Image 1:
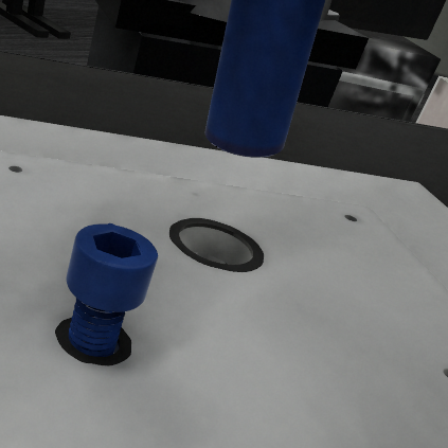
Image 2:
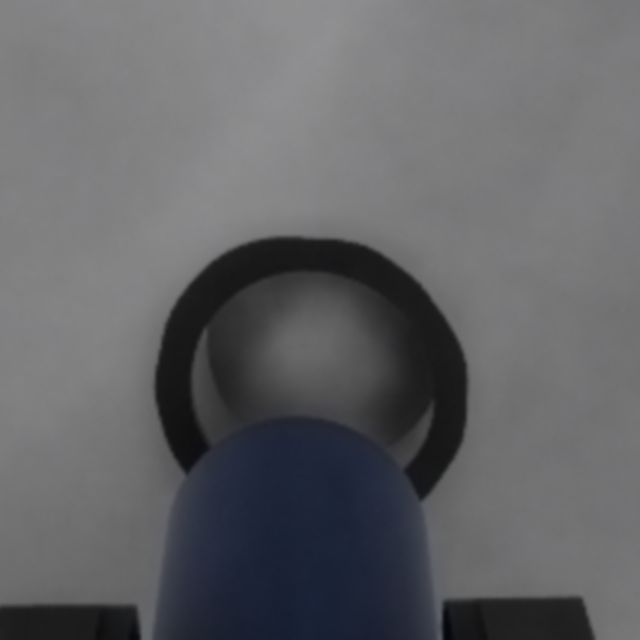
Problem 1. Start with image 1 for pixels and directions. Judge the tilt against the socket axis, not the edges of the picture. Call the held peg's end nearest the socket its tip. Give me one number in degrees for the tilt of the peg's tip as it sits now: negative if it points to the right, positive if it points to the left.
-5°

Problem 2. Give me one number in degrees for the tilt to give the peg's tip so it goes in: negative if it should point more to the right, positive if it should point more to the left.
+5°

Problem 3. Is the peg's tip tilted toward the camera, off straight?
No.

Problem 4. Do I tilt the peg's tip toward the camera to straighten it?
Yes.

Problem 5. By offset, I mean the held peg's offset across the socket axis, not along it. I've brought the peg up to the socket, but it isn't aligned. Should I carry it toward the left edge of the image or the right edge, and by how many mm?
The right edge, 1.8 mm

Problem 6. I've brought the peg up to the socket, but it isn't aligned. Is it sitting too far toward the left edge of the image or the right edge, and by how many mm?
The left edge, 1.8 mm
